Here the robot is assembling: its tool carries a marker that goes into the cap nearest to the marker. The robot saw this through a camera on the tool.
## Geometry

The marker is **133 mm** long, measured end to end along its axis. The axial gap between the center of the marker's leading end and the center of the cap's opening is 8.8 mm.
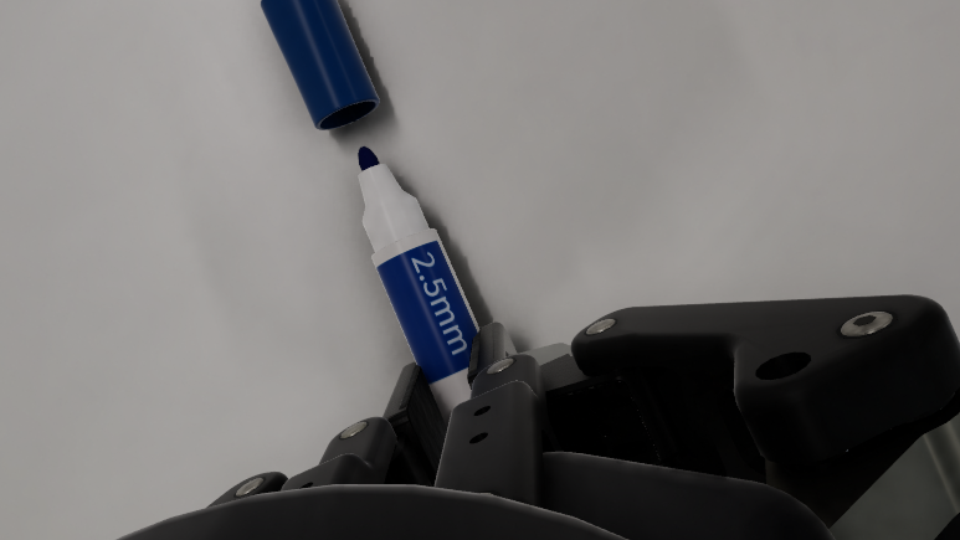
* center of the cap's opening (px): (348, 115)
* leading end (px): (361, 146)
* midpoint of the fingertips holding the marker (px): (471, 385)
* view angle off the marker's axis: 75°
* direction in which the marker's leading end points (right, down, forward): [-0.40, -0.90, 0.15]
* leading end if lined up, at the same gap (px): (362, 149)
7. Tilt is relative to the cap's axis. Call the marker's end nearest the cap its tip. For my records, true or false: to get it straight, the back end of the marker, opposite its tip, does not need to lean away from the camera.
False
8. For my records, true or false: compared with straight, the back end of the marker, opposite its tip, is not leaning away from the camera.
True
